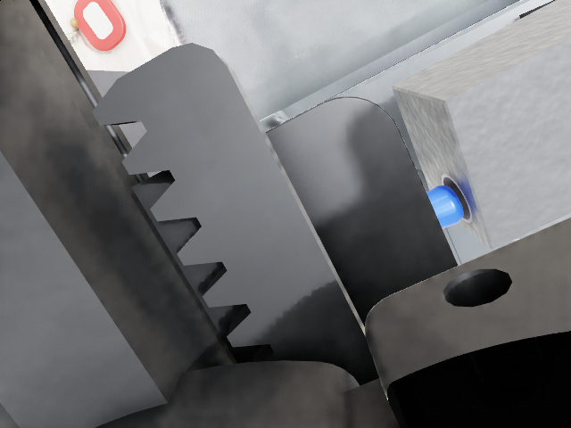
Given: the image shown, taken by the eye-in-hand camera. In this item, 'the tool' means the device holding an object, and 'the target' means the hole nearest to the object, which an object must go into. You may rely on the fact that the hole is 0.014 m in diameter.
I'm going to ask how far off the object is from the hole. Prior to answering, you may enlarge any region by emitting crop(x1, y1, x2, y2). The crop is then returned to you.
crop(400, 150, 500, 250)
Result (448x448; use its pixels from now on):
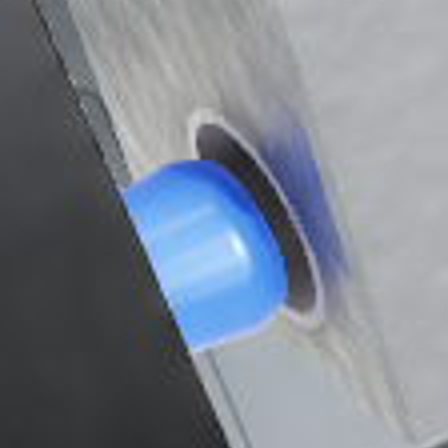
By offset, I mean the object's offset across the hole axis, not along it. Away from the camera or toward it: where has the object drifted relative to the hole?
Toward it
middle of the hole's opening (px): (253, 218)
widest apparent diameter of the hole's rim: 218 px
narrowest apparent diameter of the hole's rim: 63 px
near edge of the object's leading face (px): (271, 218)
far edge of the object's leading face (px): (227, 239)
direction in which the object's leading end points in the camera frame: [0.89, -0.44, -0.13]
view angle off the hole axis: 74°
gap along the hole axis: 1.5 mm
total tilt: 1°
